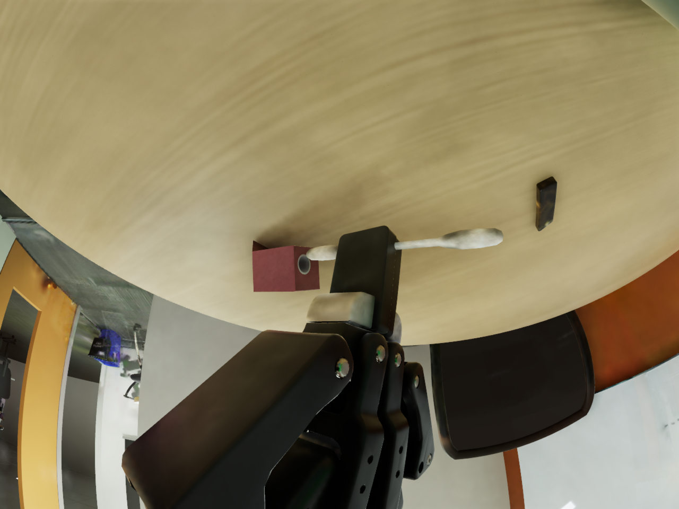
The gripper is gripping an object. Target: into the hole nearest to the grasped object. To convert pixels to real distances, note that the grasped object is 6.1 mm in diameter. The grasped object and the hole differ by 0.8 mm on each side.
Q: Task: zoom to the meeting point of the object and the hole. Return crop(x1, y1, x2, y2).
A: crop(270, 200, 370, 300)
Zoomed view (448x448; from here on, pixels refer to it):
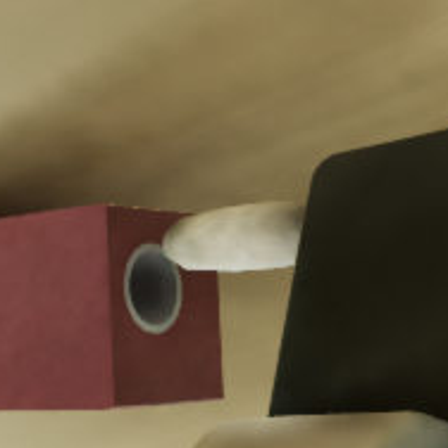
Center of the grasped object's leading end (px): (170, 244)
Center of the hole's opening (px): (153, 288)
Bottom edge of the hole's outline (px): (157, 325)
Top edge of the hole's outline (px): (149, 250)
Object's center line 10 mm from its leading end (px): (246, 237)
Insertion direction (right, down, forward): [-0.84, 0.09, 0.54]
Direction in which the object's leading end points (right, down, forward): [-0.78, 0.07, 0.62]
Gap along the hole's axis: 4.8 mm
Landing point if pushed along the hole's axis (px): (133, 249)
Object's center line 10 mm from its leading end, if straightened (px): (252, 235)
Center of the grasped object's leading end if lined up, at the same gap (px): (190, 284)
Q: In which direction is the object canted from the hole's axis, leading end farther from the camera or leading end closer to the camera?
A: Farther
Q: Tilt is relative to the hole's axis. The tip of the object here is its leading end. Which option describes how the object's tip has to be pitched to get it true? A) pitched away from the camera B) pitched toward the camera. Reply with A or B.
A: B
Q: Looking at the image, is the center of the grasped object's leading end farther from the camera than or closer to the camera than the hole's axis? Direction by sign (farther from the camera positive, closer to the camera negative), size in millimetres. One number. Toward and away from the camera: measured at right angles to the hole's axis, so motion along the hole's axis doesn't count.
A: -2.5
